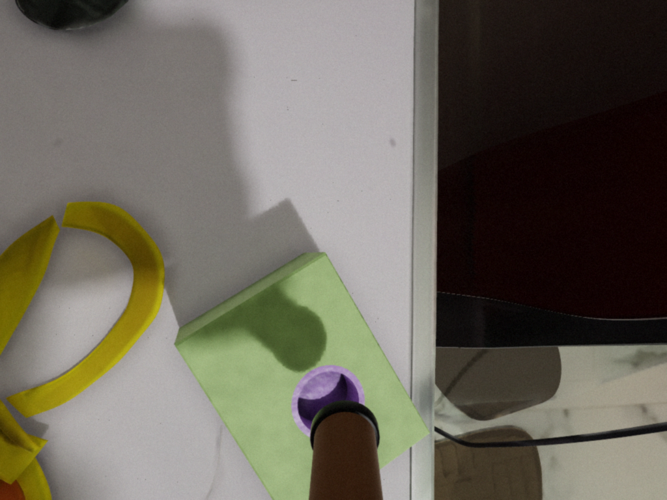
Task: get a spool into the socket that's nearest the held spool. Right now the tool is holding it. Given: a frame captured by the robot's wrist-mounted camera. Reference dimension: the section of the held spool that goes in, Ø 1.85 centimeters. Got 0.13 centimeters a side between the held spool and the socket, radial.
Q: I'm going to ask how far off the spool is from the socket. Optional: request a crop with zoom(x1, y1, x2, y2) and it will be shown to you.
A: zoom(200, 250, 450, 500)
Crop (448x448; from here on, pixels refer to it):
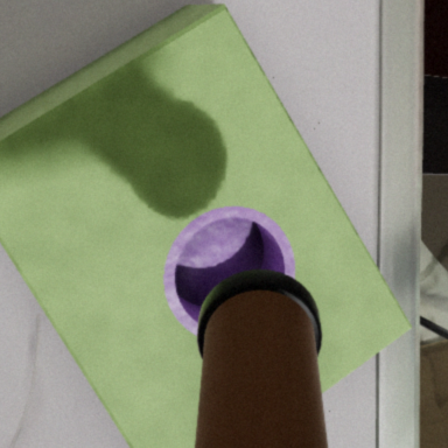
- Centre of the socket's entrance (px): (230, 274)
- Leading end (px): (259, 322)
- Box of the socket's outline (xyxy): [175, 217, 284, 331]
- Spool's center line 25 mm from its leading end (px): (263, 432)
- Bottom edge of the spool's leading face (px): (258, 376)
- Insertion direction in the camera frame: [-0.24, 0.01, 0.97]
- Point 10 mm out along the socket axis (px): (243, 289)
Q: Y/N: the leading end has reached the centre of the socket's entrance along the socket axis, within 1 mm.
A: No
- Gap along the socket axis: 33.9 mm
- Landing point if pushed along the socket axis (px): (211, 264)
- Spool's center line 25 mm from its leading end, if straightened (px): (310, 385)
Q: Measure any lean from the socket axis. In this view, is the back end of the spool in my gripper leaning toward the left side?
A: Yes
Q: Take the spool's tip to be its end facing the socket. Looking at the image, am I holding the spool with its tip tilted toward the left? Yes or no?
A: No
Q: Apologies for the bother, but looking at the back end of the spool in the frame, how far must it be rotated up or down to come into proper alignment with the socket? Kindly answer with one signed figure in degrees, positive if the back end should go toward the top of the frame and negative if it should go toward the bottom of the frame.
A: +14°
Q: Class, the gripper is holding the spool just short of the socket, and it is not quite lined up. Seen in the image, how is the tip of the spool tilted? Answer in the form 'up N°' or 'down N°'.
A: up 14°
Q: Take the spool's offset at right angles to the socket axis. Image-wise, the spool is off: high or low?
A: High
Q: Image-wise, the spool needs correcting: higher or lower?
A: Lower
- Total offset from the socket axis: 4.1 mm
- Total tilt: 19°
